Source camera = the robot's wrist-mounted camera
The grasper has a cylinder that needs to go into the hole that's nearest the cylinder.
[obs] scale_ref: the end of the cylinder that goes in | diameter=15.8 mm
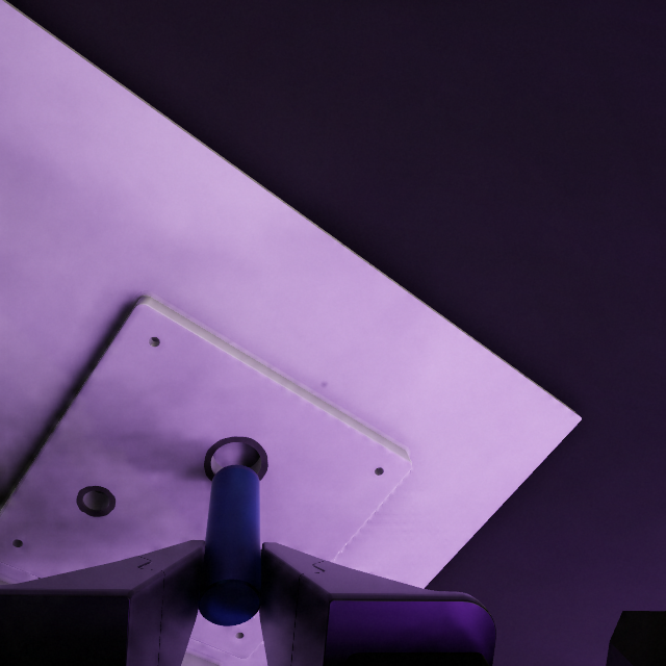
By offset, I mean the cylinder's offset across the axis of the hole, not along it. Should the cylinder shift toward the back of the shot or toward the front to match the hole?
Toward the front
